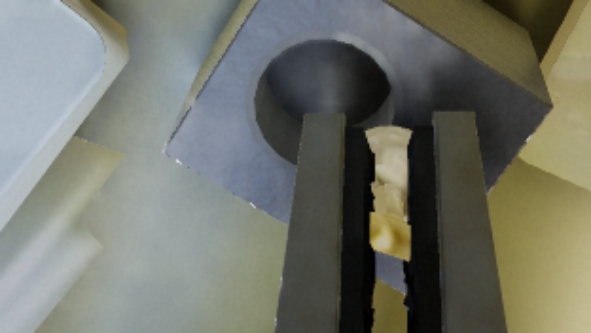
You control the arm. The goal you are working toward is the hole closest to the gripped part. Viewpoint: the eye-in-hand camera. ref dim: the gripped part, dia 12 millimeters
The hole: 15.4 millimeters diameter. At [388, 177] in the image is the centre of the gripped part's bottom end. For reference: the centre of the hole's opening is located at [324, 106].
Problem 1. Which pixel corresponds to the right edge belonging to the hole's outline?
[394, 112]
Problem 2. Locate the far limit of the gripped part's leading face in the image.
[384, 228]
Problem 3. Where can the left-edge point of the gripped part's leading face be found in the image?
[334, 172]
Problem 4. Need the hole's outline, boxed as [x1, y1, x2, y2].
[254, 39, 394, 171]
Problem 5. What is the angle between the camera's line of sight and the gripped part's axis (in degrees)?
16°
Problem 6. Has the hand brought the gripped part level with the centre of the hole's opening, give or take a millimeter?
yes
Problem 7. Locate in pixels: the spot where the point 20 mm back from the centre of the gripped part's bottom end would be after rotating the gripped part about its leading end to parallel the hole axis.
[387, 252]
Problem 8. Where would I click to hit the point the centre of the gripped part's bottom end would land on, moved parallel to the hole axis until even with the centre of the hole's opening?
[388, 174]
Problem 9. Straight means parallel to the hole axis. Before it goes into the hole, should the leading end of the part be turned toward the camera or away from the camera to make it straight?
toward
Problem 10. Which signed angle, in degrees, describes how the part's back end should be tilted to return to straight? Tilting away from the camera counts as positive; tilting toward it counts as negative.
+6°
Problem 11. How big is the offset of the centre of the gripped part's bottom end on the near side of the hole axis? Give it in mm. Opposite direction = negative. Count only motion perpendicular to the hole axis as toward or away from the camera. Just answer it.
-7.5
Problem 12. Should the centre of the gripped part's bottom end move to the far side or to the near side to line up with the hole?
near side
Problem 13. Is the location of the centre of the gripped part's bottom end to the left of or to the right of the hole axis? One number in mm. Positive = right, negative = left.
7.7
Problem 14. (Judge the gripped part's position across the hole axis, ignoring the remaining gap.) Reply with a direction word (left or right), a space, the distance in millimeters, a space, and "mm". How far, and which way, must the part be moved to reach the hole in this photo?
left 7.7 mm
